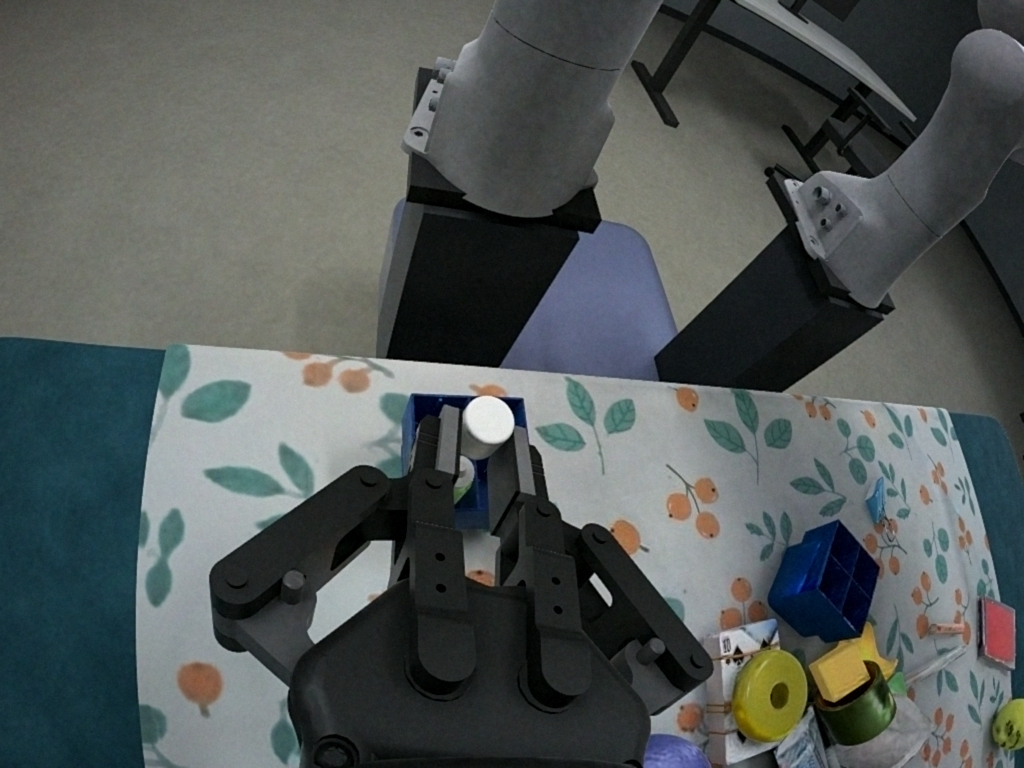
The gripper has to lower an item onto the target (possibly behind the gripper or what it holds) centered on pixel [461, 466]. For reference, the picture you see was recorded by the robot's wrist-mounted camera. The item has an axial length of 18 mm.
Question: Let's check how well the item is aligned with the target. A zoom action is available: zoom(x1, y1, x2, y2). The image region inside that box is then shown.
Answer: zoom(410, 380, 510, 480)
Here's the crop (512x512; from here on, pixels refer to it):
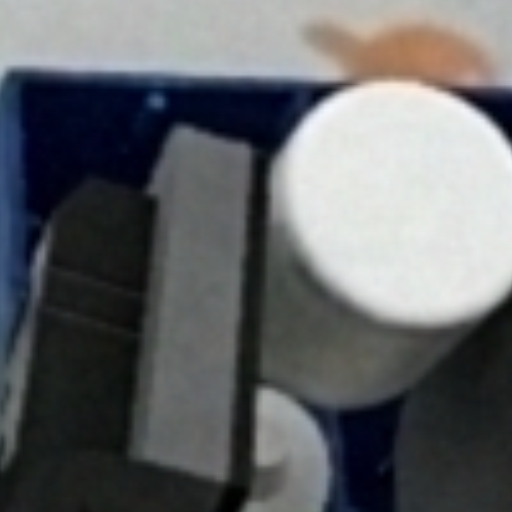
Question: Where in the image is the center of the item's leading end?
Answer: (331, 291)
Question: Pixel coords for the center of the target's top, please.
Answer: (263, 441)
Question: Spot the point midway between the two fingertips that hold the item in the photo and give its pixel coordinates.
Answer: (336, 346)
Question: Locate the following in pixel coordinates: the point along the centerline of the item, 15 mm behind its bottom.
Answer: (397, 216)
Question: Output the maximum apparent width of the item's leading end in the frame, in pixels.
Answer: 246 px
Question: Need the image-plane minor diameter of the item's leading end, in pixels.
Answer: 218 px
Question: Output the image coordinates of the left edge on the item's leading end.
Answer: (212, 273)
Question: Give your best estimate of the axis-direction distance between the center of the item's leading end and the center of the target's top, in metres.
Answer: 0.036 m
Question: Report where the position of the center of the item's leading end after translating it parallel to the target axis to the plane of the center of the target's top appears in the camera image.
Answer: (219, 451)
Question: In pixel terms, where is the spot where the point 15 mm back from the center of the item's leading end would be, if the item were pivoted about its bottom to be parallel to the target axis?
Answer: (389, 209)
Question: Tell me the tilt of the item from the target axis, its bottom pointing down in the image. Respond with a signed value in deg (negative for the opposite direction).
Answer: -1.8
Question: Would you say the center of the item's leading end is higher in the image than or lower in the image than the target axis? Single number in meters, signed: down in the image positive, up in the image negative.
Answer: 0.001
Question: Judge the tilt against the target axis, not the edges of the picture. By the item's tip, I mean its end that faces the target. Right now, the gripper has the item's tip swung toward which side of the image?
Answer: Left
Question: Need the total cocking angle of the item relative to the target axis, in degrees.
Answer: 2.9 degrees
